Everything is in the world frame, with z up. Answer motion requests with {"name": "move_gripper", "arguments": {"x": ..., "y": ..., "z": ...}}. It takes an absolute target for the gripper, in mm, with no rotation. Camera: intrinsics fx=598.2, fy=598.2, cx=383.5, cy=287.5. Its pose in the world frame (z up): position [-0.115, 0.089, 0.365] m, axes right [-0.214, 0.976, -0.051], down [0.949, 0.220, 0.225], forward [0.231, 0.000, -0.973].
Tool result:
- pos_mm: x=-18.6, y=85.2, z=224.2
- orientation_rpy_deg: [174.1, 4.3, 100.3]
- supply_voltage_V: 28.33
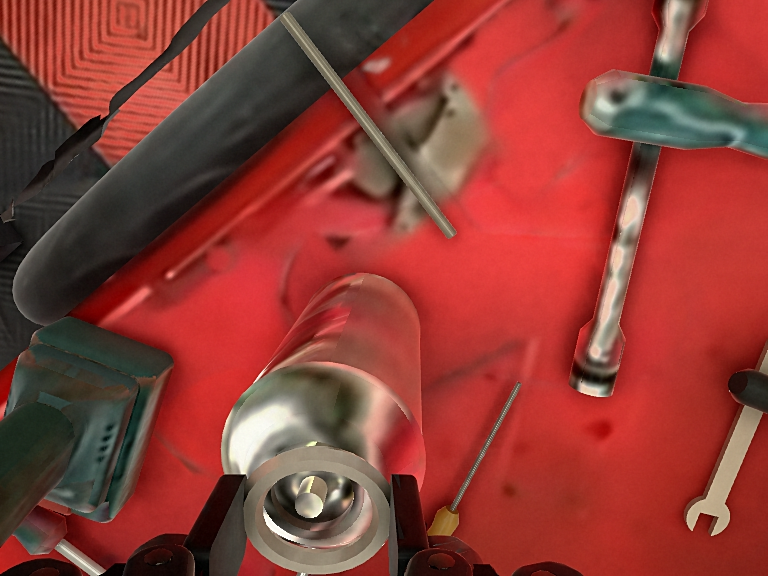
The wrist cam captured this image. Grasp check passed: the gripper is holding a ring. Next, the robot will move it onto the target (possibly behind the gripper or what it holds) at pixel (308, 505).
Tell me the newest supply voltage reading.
28.33 V
